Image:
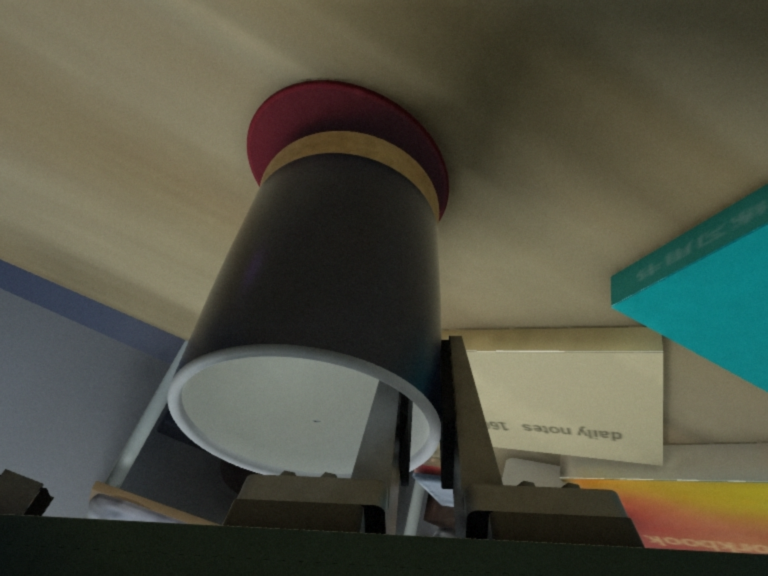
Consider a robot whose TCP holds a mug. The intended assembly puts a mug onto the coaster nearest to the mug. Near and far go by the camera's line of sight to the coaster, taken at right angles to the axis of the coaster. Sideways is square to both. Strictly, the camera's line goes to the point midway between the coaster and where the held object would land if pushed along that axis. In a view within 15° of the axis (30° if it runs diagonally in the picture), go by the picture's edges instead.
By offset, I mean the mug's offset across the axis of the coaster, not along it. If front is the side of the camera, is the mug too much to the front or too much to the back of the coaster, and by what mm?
Too much to the back, 4.0 mm.
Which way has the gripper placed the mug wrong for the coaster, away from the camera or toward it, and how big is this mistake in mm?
Away from the camera, 4.0 mm.
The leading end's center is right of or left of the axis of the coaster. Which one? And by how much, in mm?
Right, 7.0 mm
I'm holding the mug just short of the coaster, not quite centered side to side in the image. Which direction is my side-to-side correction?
Leftward.
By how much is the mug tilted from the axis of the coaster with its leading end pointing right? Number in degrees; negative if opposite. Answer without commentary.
-7
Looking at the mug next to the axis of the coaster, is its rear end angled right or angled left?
Right
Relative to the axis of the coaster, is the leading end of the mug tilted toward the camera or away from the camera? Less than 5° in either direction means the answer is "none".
Away
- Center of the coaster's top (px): (345, 181)
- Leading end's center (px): (349, 212)
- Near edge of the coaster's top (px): (379, 97)
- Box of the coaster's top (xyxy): [246, 84, 449, 251]
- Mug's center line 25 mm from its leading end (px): (341, 251)
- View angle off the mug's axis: 39°
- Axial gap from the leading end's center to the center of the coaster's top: 11.9 mm
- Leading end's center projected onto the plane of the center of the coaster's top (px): (357, 194)
